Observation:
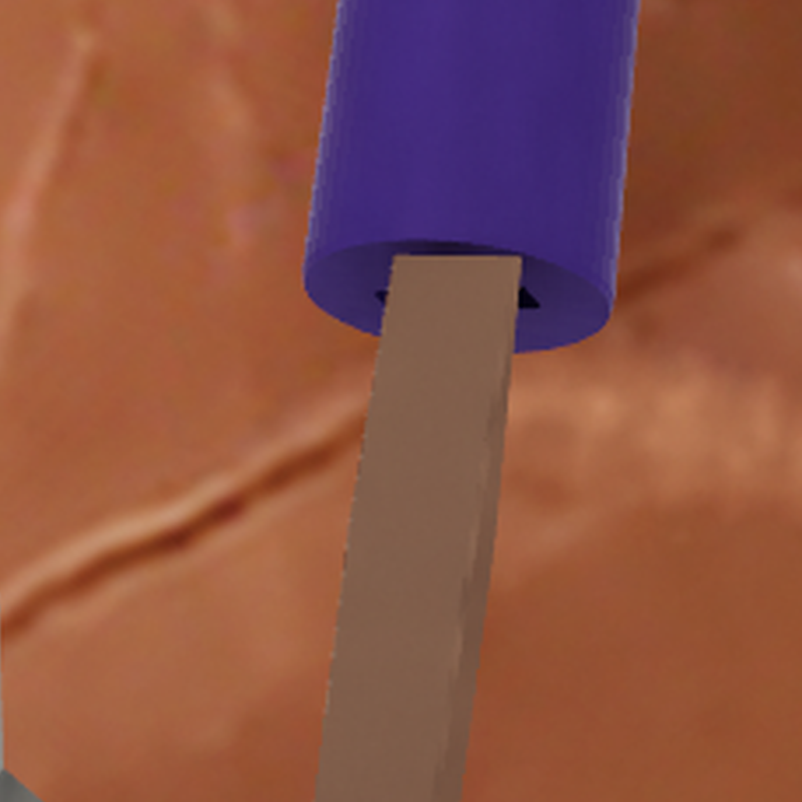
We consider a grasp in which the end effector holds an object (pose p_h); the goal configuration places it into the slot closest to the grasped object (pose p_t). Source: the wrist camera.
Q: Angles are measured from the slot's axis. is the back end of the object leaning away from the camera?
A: yes
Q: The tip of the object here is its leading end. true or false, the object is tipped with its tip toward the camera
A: true
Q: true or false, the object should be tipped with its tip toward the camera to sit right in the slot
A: false
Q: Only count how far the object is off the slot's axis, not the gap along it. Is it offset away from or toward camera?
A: Toward
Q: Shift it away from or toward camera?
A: Away
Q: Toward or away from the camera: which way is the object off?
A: Toward the camera
